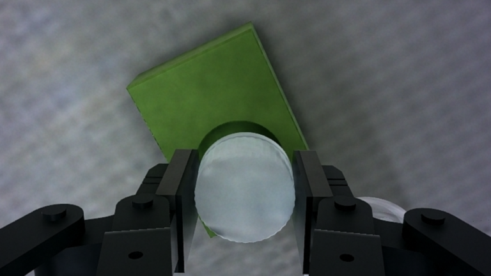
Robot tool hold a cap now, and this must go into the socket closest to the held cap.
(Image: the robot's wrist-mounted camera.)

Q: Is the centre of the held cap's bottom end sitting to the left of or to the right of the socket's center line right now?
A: Right
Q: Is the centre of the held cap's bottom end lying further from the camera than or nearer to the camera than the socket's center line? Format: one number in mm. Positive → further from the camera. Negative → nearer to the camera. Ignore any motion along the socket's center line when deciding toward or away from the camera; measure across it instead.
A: -10.5
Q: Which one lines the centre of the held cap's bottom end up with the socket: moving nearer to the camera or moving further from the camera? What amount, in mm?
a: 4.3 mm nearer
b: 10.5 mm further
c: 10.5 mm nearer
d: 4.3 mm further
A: b
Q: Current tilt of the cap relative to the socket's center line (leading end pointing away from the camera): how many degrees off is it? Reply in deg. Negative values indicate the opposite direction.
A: -1
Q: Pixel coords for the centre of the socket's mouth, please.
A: x=240, y=163
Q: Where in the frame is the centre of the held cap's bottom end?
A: x=245, y=177
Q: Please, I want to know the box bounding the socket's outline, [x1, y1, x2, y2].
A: [195, 120, 284, 204]
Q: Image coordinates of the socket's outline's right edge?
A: x=285, y=164
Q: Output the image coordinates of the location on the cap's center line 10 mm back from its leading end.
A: x=244, y=190
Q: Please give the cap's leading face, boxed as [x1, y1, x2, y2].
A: [198, 132, 292, 219]
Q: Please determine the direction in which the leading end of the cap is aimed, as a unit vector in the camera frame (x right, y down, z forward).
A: [0.03, -0.35, 0.94]
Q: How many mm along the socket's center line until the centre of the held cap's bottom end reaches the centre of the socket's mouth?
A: 36.2 mm
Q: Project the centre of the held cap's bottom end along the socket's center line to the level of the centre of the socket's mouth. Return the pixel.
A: x=245, y=139
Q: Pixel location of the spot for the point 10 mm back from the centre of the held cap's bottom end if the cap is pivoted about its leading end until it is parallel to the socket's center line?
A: x=245, y=190
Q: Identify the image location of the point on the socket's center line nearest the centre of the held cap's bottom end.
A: x=238, y=206
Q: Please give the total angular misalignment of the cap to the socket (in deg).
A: 2
